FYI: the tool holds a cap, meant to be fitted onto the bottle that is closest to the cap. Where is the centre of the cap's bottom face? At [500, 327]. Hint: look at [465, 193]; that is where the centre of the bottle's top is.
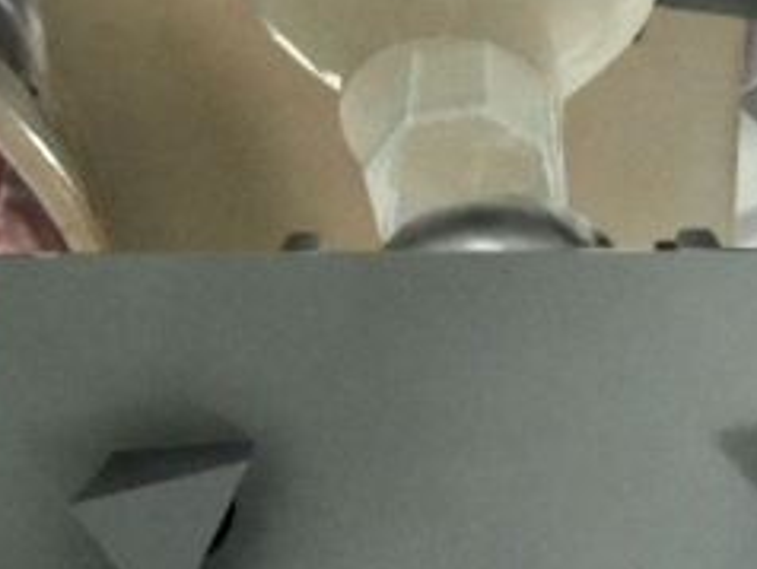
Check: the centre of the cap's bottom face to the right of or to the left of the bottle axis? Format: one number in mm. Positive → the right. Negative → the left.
4

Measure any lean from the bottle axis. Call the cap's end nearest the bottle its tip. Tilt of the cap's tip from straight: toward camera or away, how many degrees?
Away, 7°

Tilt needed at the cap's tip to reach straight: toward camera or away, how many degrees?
Toward, 7°
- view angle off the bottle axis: 34°
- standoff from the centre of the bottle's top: 24 mm
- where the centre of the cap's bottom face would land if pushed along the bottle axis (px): [499, 192]
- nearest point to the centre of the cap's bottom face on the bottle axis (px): [461, 328]
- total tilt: 7°
